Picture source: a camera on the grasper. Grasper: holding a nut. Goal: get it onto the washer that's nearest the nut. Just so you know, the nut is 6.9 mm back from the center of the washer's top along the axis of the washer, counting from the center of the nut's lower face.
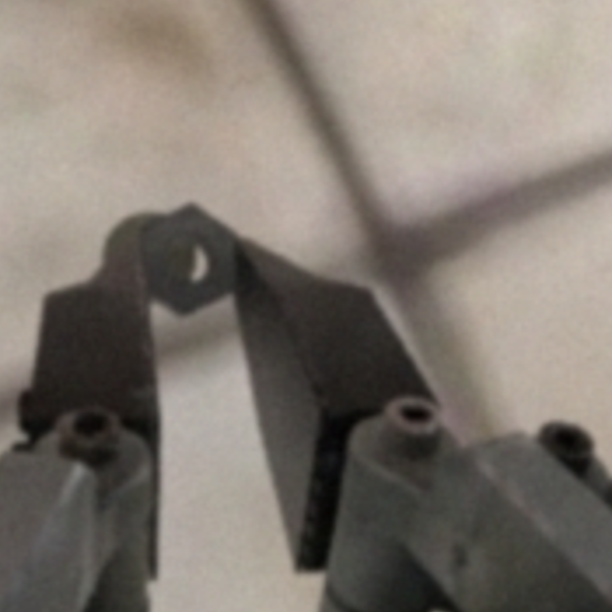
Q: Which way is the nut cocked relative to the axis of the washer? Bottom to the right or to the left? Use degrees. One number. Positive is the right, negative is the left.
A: -3.6
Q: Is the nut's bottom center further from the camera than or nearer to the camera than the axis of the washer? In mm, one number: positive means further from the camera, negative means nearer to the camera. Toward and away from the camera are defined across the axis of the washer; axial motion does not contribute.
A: -4.2
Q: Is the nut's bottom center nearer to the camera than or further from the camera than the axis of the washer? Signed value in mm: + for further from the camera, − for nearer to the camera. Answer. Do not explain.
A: -4.2
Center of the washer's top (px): (149, 254)
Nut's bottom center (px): (184, 265)
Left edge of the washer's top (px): (101, 255)
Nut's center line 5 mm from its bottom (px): (186, 260)
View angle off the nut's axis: 9.2°
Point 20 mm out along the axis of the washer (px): (146, 208)
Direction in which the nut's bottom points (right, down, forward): [0.01, 0.05, 1.00]
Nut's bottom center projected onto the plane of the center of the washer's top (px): (183, 278)
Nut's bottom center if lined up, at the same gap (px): (148, 240)
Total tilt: 11.6°
